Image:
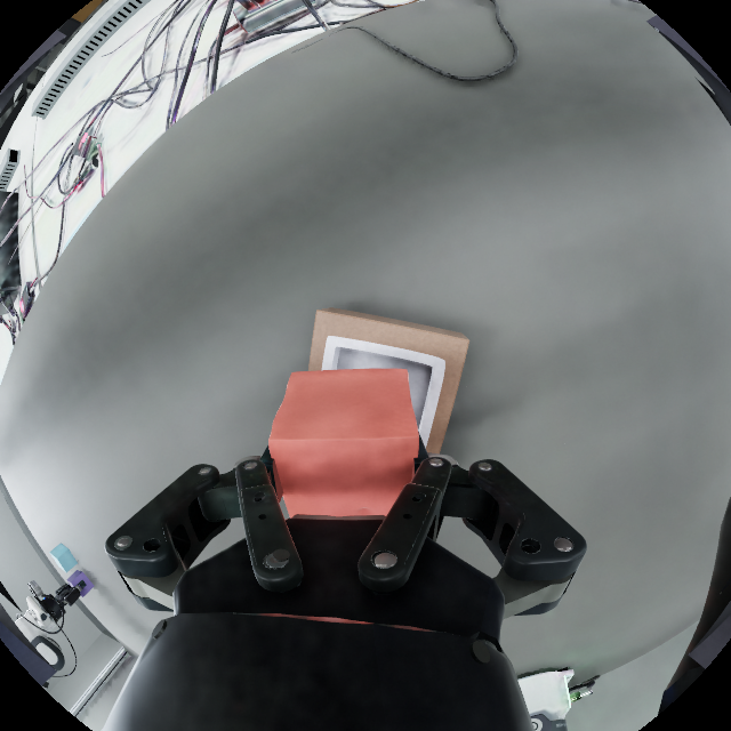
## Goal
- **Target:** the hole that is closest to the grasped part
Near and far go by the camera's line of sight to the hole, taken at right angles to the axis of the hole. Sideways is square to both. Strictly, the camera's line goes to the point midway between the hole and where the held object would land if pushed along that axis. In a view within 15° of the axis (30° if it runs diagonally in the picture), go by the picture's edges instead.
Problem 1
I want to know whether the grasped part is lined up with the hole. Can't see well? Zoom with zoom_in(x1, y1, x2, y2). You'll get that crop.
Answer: zoom_in(230, 290, 500, 560)
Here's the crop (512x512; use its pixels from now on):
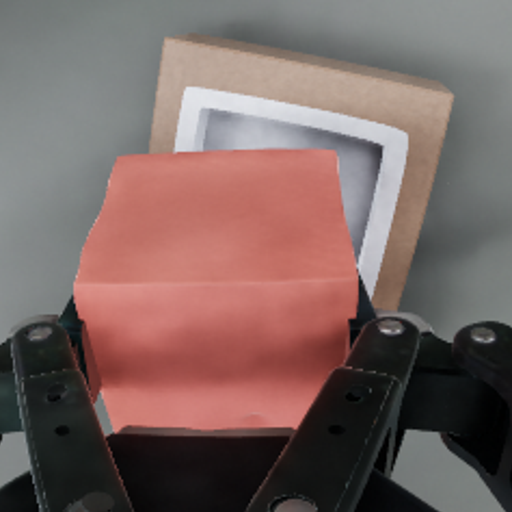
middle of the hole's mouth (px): (277, 209)
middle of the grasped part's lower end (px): (231, 237)
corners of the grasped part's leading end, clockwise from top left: (113, 152), (342, 145), (332, 307), (139, 312)
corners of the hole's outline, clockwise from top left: (199, 103), (391, 143), (350, 306), (176, 266)
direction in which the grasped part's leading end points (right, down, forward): [-0.02, -0.44, 0.90]
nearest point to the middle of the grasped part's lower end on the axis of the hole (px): (265, 238)
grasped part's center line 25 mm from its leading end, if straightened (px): (212, 271)
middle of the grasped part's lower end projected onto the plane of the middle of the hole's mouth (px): (247, 208)
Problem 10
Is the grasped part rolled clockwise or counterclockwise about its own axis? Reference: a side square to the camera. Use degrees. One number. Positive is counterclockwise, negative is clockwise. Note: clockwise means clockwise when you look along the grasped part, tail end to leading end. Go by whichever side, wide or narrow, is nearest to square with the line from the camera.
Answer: 4
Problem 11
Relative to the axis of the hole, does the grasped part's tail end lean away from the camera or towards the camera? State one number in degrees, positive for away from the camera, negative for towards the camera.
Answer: 8
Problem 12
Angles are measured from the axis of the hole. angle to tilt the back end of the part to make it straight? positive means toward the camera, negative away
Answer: +8°
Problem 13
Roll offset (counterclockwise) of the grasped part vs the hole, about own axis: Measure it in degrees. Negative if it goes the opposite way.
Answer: 10
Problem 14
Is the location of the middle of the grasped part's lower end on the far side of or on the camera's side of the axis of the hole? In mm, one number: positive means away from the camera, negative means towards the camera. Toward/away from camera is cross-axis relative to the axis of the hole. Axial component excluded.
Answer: 5
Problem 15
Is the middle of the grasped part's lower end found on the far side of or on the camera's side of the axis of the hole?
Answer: far side
